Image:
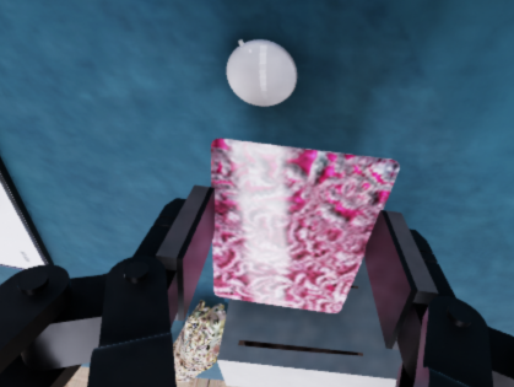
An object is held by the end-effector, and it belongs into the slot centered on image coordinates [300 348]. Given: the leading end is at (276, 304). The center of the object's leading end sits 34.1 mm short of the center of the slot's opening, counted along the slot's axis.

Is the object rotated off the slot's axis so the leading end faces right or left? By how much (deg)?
left, 6°

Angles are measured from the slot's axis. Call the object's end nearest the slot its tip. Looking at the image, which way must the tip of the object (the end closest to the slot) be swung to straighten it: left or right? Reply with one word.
right

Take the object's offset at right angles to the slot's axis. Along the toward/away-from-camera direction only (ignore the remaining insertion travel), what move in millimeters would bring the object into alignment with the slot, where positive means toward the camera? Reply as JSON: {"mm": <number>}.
{"mm": 6}

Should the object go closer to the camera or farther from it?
Closer

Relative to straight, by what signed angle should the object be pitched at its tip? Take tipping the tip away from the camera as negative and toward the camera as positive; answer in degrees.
-6°

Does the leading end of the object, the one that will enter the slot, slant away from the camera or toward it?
toward

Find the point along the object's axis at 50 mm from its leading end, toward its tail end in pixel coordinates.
(291, 230)

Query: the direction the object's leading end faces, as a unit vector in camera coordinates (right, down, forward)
[-0.10, 0.77, 0.63]

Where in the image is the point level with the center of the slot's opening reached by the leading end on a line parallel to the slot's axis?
(276, 333)

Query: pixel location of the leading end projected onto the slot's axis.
(303, 321)
